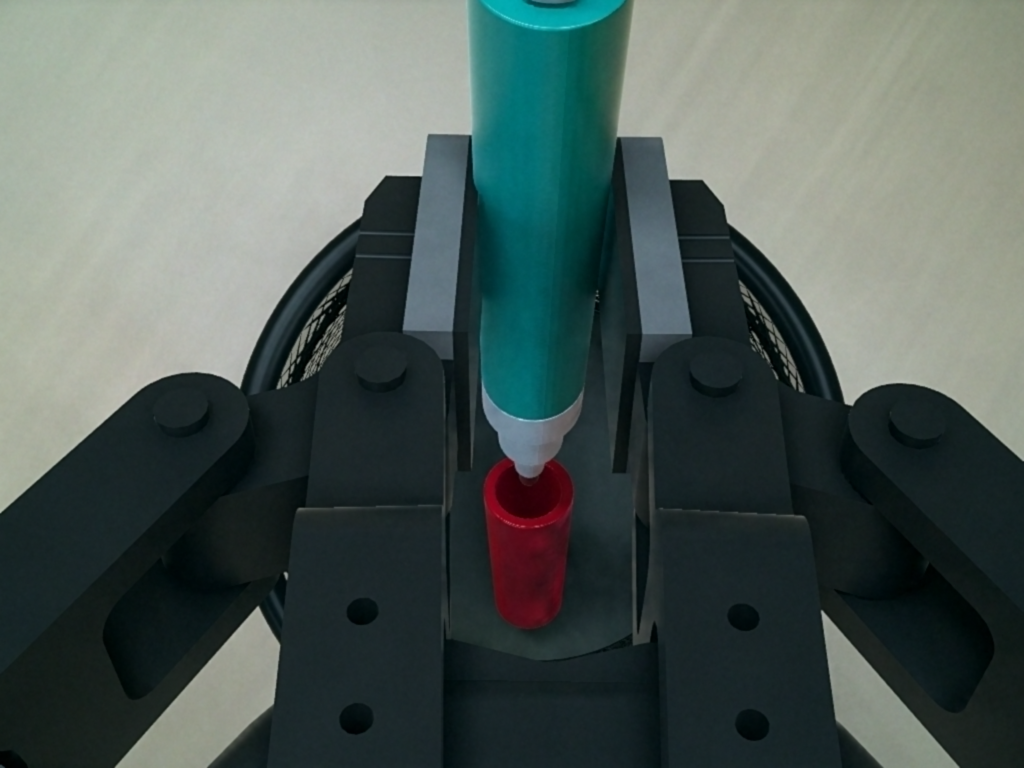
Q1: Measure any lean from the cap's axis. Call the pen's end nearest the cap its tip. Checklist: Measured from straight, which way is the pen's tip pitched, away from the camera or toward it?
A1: The tip is pitched 12° away from the camera.
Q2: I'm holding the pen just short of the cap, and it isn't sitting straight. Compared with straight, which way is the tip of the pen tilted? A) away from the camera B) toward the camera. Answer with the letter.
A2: A
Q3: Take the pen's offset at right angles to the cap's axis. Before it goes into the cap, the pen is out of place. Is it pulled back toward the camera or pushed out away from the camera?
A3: Pushed out
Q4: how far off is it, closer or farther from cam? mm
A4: farther, 1.0 mm
